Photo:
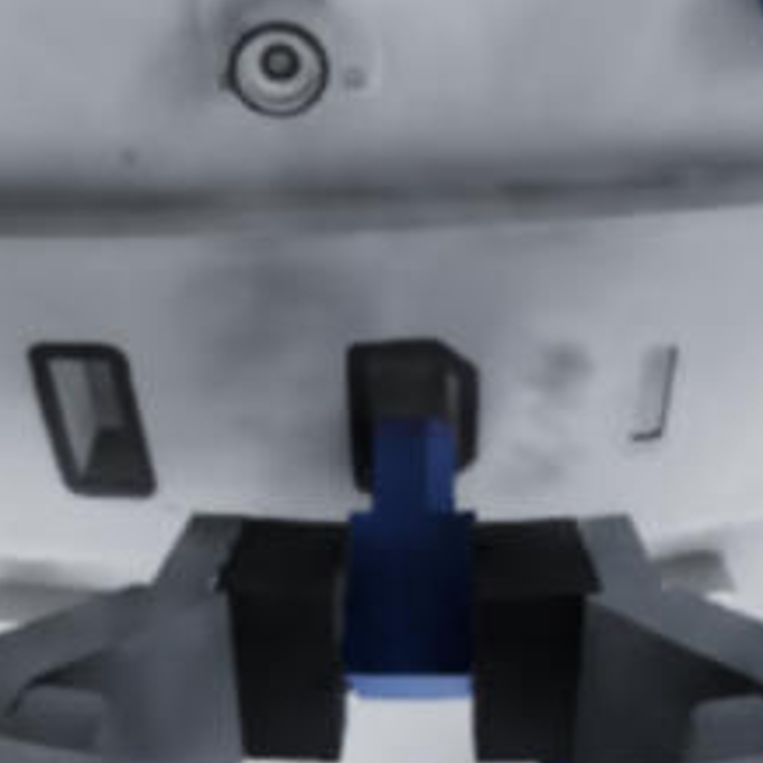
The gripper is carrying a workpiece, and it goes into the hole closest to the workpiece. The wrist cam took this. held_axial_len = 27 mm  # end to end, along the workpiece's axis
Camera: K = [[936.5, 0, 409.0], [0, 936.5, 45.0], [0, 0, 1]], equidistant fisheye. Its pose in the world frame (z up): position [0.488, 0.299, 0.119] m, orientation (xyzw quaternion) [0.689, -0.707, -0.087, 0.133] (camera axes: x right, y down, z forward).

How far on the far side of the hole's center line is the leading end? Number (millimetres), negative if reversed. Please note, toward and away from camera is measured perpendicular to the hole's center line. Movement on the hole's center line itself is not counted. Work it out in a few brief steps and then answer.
Leading end at (416, 447), hole at (413, 420)
Gap along the axis ≈ 4.2 mm
Pushed straight in, it lands at (413, 422)
Its miss has a component of 2.2 px to the far side
Scale that way ≈ 6.57 px/mm
Offset = 2.2 / 6.57 = 0.3 mm
Final answer: 0.3

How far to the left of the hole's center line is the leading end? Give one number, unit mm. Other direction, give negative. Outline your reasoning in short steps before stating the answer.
Leading end at (416, 447), hole at (413, 420)
Gap along the axis ≈ 4.2 mm
Pushed straight in, it lands at (413, 422)
Its miss has a component of 0.3 px right
Scale that way ≈ 8.94 px/mm
Offset = 0.3 / 8.94 = 0.0 mm
Final answer: 0.0

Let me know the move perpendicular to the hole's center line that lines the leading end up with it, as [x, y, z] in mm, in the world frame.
[0.3, 0.1, 0.0]

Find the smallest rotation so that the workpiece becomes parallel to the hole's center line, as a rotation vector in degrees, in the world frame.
[5, 26, 0]

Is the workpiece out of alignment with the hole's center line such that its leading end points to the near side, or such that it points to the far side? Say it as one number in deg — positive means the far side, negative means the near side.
-26

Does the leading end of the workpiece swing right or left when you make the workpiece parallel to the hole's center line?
left

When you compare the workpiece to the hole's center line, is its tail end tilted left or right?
left

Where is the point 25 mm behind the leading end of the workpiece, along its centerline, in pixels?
(414, 671)

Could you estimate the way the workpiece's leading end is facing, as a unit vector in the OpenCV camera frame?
[0.01, -0.69, 0.72]

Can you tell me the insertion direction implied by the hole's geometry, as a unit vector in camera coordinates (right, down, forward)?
[-0.07, -0.31, 0.95]

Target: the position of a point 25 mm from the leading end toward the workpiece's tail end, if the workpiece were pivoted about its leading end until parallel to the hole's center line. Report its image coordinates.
(437, 627)
